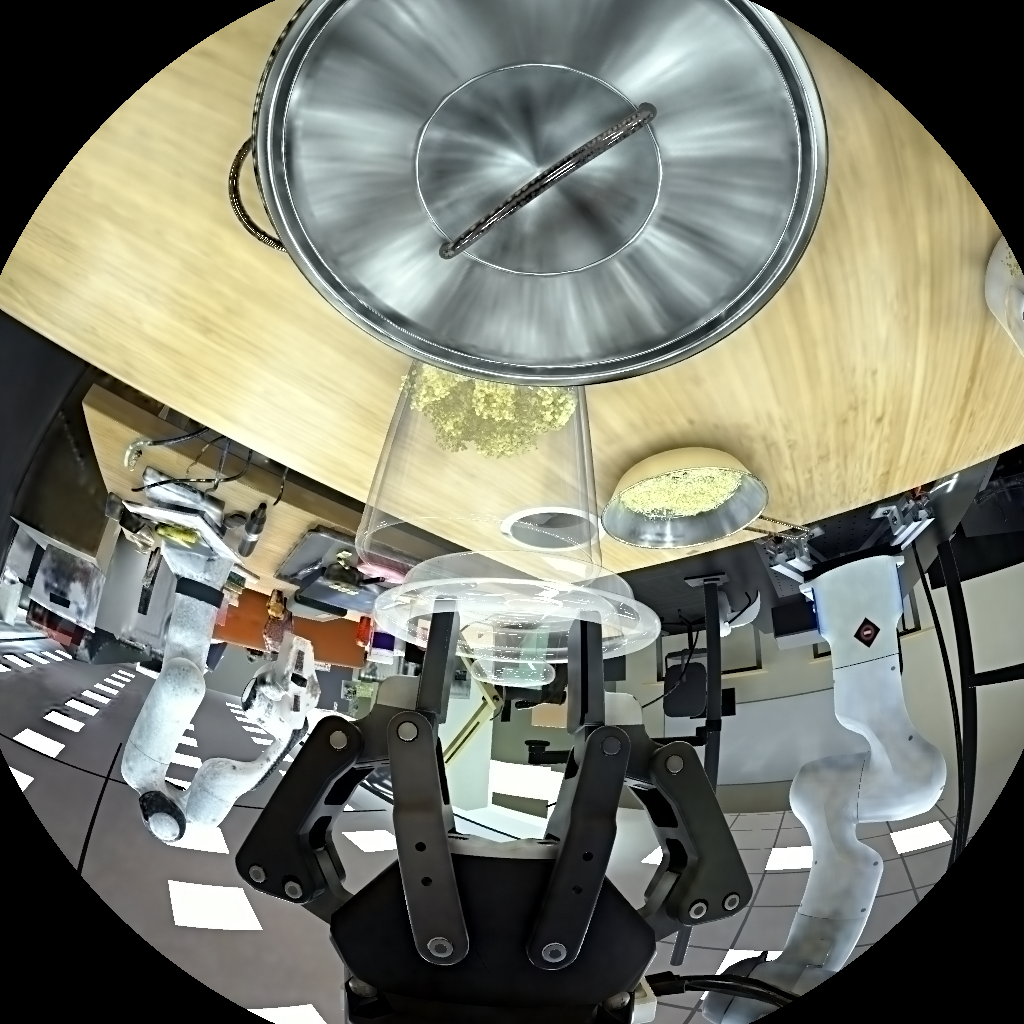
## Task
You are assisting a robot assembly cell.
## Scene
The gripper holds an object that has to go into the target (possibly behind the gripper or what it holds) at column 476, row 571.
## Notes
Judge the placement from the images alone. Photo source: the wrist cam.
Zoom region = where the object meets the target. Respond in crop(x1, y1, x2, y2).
crop(180, 340, 740, 900)
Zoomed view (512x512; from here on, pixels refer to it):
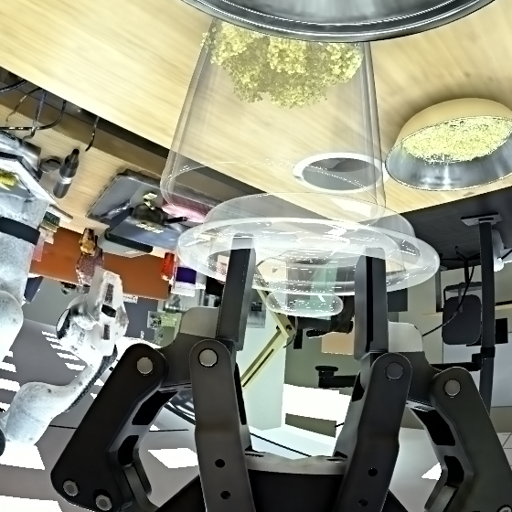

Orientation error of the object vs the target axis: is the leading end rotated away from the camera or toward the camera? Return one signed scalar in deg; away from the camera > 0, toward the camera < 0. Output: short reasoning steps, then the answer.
If it were straight, the object would be seen about 75° from end-on
It's seen about 72° from end-on
Its tail end leans 75 - 72 = 3° toward the camera, so its leading end points away from the camera
Final answer: 3

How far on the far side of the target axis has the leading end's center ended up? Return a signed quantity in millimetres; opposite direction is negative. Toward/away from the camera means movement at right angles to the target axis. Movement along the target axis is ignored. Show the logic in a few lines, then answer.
Leading end at x=308, y=233, target at x=271, y=211
Gap along the axis ≈ 9.0 mm
Pushed straight in, it lands at x=310, y=210
Its miss has a component of 3.7 px toward the camera
Scale that way ≈ 0.84 px/mm
Offset = 3.7 / 0.84 = 4.4 mm
Final answer: -4.4

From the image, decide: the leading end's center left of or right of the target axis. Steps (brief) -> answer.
Leading end at x=308, y=233, target at x=271, y=211
Gap along the axis ≈ 9.0 mm
Pushed straight in, it lands at x=310, y=210
Its miss has a component of 38.7 px right
Scale that way ≈ 2.66 px/mm
Offset = 38.7 / 2.66 = 14.5 mm
Final answer: Right
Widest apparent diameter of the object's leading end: 207 px
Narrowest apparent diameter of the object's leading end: 70 px
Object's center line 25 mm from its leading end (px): x=304, y=301
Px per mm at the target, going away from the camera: 0.8
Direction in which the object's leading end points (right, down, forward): [0.07, -0.86, 0.51]
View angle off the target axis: 72°
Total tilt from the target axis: 3°
